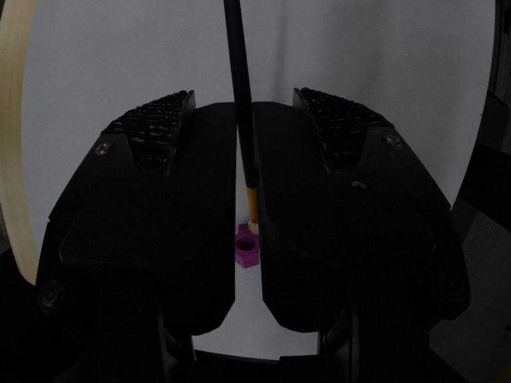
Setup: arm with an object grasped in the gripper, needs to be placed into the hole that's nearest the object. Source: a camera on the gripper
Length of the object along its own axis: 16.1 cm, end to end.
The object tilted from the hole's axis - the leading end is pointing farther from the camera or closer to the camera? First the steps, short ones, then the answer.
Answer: If it were straight, the object would be seen about 34° from end-on
It's seen about 30° from end-on
Its back end leans 34 - 30 = 4° closer to the camera, so its leading end points farther from the camera
Final answer: farther

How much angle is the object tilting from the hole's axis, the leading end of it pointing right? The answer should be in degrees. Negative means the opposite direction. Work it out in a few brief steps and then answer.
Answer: Leading end at [257, 231]
50 mm back along its center line: [252, 185]
If it were straight, that would be at [252, 180]
The difference has a component of 1.2 px left
At about 1.84 px/mm, that's 1.2 / 1.84 = 0.7 mm
Its back end leans asin(0.7 / 50) = 1° that way, so its leading end points right
Final answer: 1

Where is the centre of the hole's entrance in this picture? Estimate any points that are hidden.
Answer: [245, 243]

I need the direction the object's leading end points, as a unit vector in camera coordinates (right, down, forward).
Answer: [0.07, 0.62, 0.78]

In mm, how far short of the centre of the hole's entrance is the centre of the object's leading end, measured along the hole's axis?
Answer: 11.3 mm

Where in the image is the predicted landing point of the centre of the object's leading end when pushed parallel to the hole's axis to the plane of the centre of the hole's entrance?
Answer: [258, 240]

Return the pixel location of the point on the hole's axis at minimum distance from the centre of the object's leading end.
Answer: [244, 235]

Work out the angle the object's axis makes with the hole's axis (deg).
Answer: 4°

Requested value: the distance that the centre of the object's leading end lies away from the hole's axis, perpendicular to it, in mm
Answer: 9.9 mm
